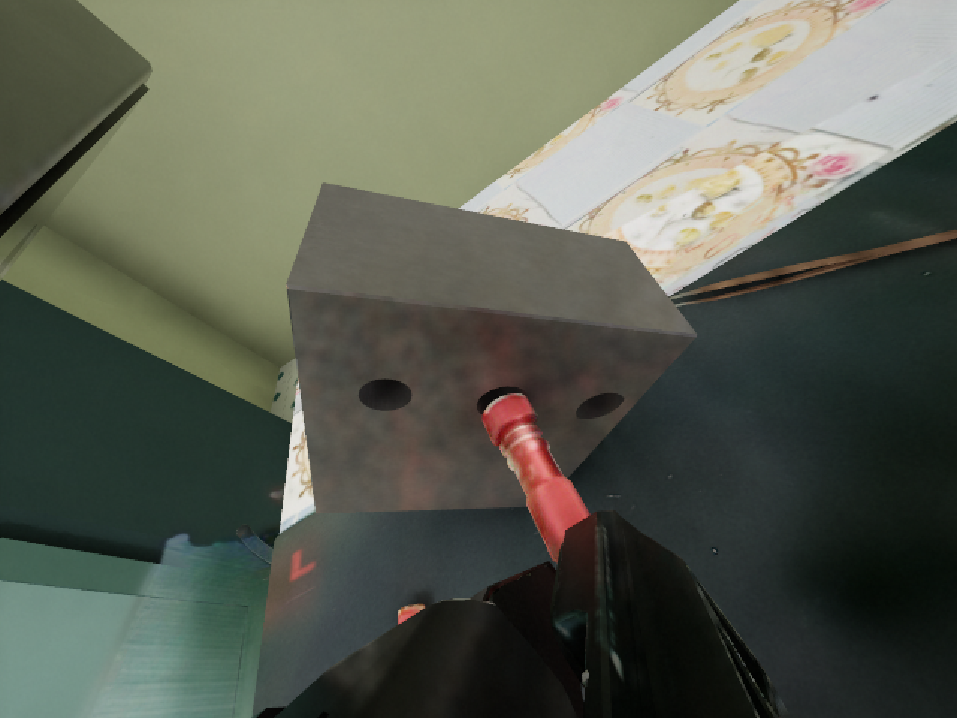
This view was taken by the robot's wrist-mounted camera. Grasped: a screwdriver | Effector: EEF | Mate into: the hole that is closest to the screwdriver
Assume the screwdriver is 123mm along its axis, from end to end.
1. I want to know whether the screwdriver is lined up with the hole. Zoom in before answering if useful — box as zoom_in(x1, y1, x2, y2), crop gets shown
zoom_in(390, 370, 630, 610)
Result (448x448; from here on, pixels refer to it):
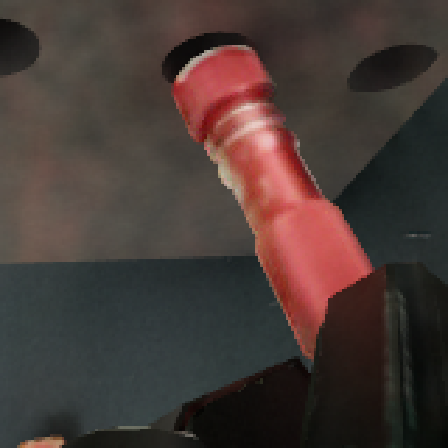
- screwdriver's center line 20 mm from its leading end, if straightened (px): (233, 177)
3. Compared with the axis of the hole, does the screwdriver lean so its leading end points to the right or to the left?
left
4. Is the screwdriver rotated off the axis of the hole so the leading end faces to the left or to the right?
left
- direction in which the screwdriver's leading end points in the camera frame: [-0.36, -0.67, 0.65]
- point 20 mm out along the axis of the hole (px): (230, 165)
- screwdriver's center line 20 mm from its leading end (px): (263, 169)
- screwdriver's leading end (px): (210, 68)
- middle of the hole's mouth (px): (208, 59)
